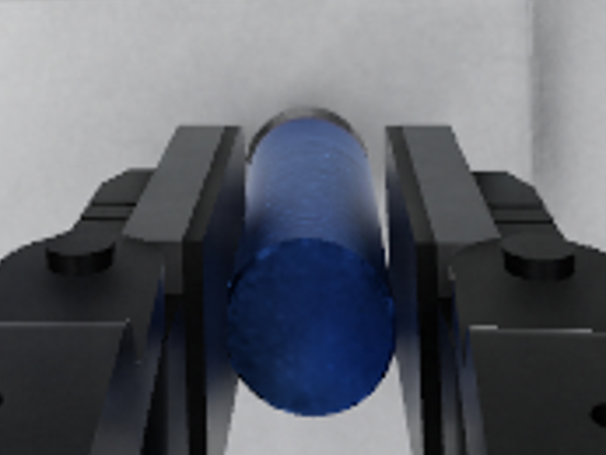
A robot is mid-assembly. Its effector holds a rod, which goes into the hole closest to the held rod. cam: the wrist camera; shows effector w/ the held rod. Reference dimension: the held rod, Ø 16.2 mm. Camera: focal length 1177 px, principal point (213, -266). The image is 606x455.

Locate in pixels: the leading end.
(310, 176)

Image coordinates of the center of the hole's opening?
(306, 171)

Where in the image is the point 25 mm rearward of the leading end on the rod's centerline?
(309, 236)

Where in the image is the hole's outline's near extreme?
(285, 111)

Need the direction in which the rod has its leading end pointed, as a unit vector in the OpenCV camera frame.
[0.09, 0.10, 0.99]

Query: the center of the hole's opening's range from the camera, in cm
17.2 cm

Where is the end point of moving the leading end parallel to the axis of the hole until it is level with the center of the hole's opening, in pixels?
(307, 165)

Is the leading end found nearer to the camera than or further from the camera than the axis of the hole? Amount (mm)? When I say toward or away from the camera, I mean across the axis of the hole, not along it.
0.6 mm nearer

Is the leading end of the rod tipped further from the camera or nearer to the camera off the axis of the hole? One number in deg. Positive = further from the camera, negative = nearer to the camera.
7

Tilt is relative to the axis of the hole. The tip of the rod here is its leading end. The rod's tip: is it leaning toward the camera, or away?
away

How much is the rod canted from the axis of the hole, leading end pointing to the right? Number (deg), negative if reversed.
5

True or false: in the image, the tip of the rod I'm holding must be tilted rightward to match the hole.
False

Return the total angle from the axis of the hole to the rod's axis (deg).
9
